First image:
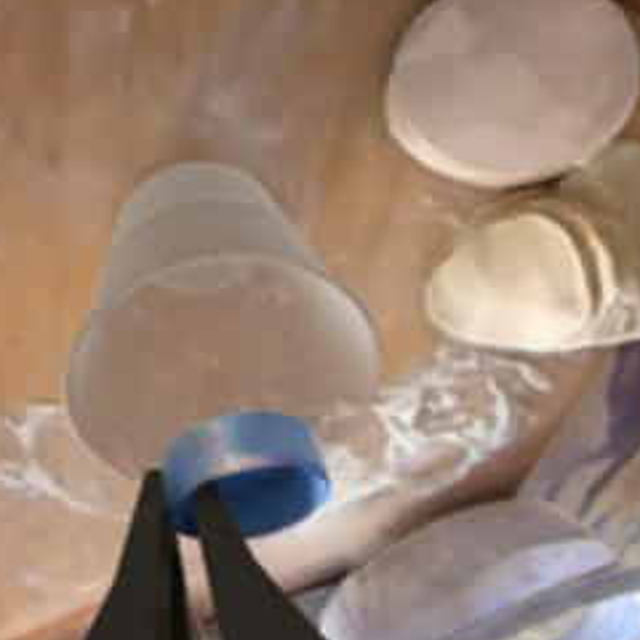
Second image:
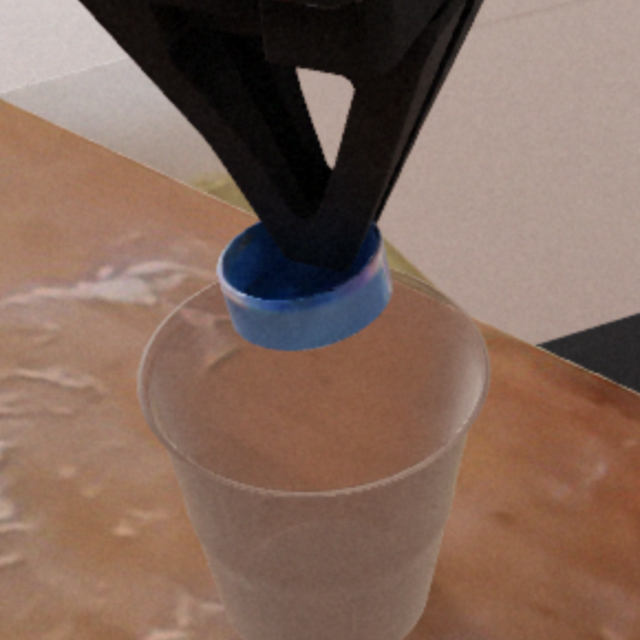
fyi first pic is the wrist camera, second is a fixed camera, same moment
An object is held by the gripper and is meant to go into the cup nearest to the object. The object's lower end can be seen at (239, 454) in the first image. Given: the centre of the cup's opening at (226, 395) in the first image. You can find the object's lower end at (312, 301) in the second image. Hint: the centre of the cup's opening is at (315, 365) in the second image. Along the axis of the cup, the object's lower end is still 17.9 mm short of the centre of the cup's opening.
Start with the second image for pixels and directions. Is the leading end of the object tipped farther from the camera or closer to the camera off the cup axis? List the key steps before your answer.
Leading end at (312, 301)
10 mm back along its center line: (302, 262)
If it were straight, that would be at (310, 263)
The difference has a component of 2.1 px farther from the camera
At about 3.09 px/mm, that's 2.1 / 3.09 = 0.7 mm
Its tail end leans asin(0.7 / 10) = 4° that way, so its leading end points closer to the camera
Answer: Closer
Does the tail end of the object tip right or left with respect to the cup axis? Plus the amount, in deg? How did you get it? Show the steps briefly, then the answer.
Leading end at (312, 301)
10 mm back along its center line: (302, 262)
If it were straight, that would be at (310, 263)
The difference has a component of 8.4 px left
At about 5.03 px/mm, that's 8.4 / 5.03 = 1.7 mm
Its tail end leans asin(1.7 / 10) = 10° that way, so its leading end points right
Answer: Left, 10°
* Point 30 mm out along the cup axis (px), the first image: (246, 501)
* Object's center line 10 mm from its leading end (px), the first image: (247, 496)
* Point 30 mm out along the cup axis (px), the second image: (310, 253)
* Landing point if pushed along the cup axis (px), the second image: (315, 366)
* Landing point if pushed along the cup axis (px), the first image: (228, 394)
